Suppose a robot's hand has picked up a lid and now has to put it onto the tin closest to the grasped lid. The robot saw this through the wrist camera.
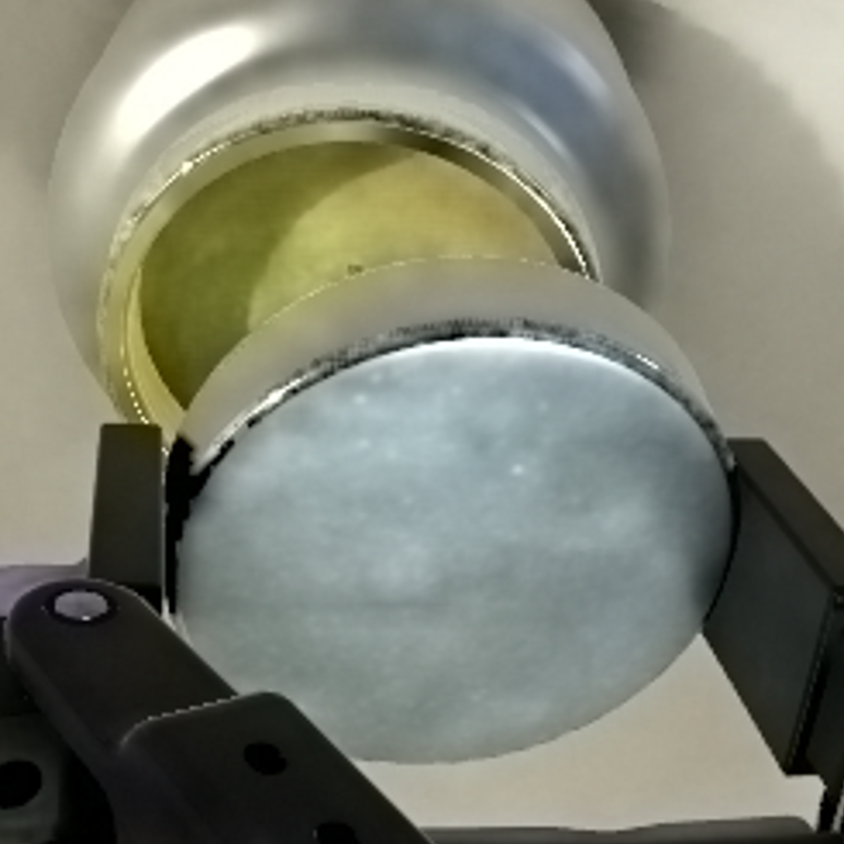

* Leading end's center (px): (443, 497)
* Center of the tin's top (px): (350, 353)
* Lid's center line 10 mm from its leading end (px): (455, 555)
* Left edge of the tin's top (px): (94, 351)
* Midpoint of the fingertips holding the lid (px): (436, 490)
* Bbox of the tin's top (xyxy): [95, 112, 608, 557]
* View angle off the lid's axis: 40 degrees
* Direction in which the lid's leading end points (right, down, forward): [0.02, -0.54, 0.84]
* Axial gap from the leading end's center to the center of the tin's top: 8.6 mm
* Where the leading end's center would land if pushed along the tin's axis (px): (442, 455)
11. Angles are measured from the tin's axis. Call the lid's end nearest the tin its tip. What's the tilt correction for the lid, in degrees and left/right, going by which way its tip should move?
7° right
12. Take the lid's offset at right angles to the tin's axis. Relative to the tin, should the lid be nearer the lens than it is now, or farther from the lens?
Nearer
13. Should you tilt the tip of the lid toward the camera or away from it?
away
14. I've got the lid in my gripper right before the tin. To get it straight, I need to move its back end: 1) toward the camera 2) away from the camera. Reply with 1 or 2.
1
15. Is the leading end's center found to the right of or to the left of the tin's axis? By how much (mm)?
10.9 mm right
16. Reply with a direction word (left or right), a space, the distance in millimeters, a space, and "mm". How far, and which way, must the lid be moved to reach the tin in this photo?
left 10.9 mm
